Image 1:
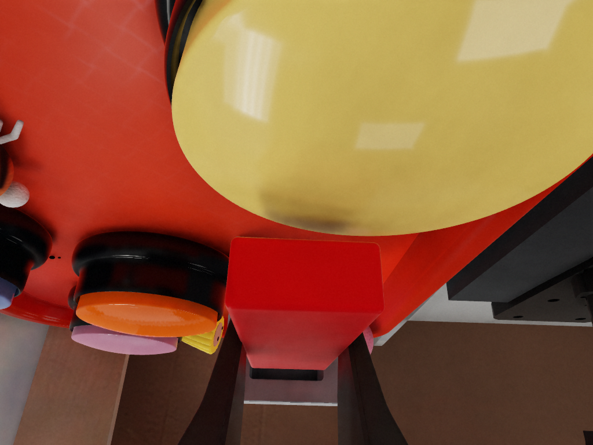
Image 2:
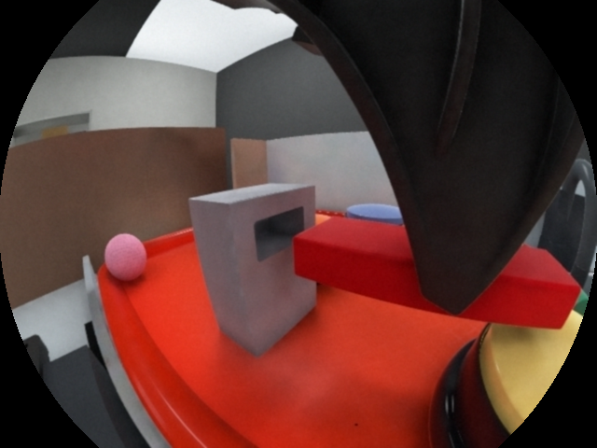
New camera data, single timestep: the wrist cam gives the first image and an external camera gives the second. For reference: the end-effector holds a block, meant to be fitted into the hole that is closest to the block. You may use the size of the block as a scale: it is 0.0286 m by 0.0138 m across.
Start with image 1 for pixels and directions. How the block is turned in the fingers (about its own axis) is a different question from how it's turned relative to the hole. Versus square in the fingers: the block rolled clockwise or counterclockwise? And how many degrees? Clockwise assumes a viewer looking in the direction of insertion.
0 degrees
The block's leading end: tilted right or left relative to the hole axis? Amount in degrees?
1 degree right
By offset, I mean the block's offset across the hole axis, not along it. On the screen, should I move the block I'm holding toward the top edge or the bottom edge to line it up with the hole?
bottom
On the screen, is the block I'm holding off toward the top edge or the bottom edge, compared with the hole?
top
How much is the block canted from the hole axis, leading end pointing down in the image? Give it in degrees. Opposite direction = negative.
0
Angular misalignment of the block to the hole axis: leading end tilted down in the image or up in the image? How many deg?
0 degrees
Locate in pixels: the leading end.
(289, 350)
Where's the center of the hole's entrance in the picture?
(287, 359)
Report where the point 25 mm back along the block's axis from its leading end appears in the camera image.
(291, 338)
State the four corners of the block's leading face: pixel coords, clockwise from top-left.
(252, 330), (326, 333), (326, 370), (250, 368)
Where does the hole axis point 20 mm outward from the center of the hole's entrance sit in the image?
(289, 352)
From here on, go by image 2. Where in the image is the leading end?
(315, 242)
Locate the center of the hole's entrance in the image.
(283, 231)
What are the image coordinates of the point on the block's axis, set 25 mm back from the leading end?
(382, 256)
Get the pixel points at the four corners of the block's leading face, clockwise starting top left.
(290, 236), (332, 215), (332, 246), (292, 276)
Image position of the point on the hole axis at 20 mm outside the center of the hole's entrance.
(327, 240)
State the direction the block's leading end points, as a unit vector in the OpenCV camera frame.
[-0.82, -0.14, 0.56]
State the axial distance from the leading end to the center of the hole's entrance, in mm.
15.1
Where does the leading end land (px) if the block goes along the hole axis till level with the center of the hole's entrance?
(283, 235)
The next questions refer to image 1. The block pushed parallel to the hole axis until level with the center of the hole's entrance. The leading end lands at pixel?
(287, 355)
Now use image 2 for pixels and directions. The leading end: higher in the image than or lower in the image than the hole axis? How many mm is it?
1.5 mm lower
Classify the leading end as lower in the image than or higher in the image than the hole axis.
lower
